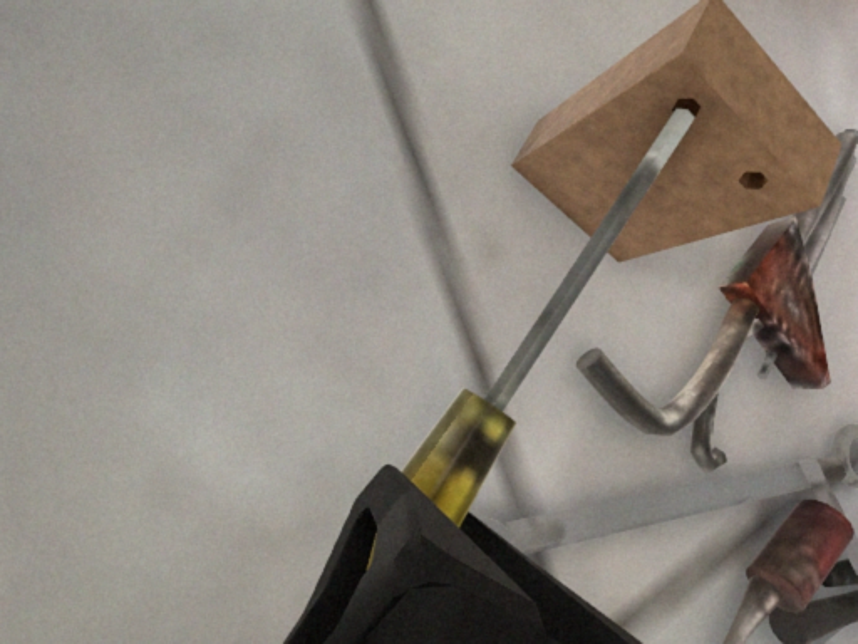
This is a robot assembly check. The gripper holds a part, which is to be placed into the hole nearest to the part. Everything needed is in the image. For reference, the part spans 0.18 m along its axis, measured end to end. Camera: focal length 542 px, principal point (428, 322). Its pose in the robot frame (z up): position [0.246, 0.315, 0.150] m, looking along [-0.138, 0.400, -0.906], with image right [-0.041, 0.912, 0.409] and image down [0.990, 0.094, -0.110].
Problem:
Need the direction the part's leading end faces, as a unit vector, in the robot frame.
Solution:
[-0.85, 0.48, 0.20]
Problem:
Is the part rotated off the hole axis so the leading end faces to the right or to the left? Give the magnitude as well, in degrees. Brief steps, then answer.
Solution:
Leading end at (683, 115)
50 mm back along its center line: (591, 260)
If it were straight, that would be at (616, 254)
The difference has a component of 21.1 px to the left
At about 3.97 px/mm, that's 21.1 / 3.97 = 5.3 mm
Its rear end leans asin(5.3 / 50) = 6° that way, so its leading end points to the right
Answer: 6° right
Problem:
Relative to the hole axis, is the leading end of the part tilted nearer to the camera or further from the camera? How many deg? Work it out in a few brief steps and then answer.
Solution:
If it were straight, the part would be seen about 43° from end-on
It's seen about 53° from end-on
Its rear end leans 53 - 43 = 10° further from the camera, so its leading end points nearer to the camera
Answer: 10° nearer
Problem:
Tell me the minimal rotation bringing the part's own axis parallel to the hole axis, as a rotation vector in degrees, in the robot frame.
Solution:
[-6, -10, 0]
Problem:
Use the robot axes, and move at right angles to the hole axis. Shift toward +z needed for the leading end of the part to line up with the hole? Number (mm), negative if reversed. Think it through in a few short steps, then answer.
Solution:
Move to the right ≈ -0.2 mm, along [0.42, 0.73, 0.54]
Move further from the camera ≈ 0.2 mm, along [0.26, 0.47, -0.84]
z: -0.2 × 0.54 + 0.2 × -0.84 = -0.3 mm
Answer: -0.3
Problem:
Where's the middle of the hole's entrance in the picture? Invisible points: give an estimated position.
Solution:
(686, 108)
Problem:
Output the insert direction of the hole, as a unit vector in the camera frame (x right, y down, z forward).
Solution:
[0.48, -0.81, 0.32]
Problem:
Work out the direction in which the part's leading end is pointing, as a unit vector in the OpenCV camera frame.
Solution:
[0.56, -0.82, 0.13]
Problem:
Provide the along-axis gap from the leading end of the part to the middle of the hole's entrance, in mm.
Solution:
2.9
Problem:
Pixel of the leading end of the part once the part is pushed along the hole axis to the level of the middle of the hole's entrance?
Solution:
(687, 108)
